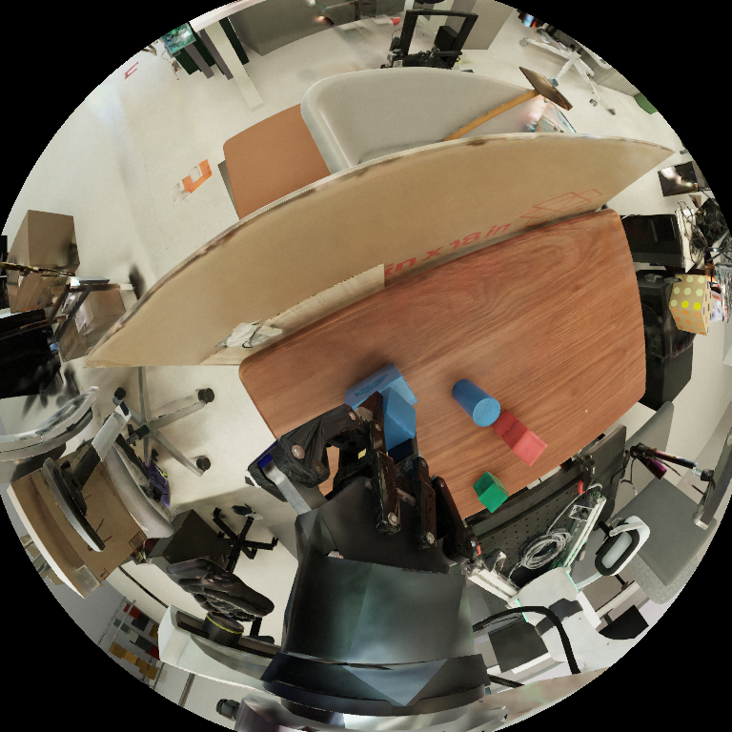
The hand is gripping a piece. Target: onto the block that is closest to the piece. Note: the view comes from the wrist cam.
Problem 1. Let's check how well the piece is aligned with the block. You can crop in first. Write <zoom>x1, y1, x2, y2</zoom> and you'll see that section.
<zoom>310, 310, 450, 450</zoom>
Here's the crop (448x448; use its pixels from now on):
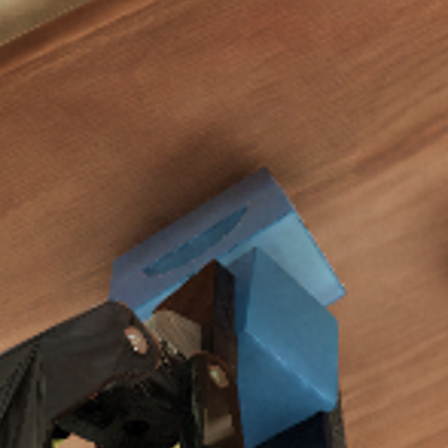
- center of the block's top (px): [226, 312]
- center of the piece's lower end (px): [253, 313]
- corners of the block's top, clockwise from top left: [102, 327], [294, 208], [349, 295], [163, 407]
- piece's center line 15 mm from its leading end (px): [247, 356]
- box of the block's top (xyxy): [102, 208, 349, 407]
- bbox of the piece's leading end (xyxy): [167, 243, 340, 375]
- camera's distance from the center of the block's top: 23.0 cm
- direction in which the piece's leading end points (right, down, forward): [0.16, -0.52, 0.84]
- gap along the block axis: 25.7 mm
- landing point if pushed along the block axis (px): [242, 275]
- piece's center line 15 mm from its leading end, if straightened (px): [260, 340]
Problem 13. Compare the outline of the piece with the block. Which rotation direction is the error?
Counterclockwise
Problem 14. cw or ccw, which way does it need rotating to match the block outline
cw
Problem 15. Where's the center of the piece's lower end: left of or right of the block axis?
right
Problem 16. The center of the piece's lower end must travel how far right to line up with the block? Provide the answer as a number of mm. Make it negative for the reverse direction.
-6.4
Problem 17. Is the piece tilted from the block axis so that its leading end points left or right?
right
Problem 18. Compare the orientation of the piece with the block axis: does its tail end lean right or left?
left
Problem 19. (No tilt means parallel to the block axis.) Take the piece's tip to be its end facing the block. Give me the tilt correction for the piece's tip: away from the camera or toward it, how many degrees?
Away from the camera, 15°
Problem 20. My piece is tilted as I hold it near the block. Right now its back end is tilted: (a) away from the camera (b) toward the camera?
a
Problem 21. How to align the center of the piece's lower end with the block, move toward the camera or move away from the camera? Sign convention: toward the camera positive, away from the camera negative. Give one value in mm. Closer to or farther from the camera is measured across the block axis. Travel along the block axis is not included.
-9.2
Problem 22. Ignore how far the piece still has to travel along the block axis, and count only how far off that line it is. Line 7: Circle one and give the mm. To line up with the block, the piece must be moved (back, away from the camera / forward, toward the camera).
Back, away from the camera, 9.2 mm
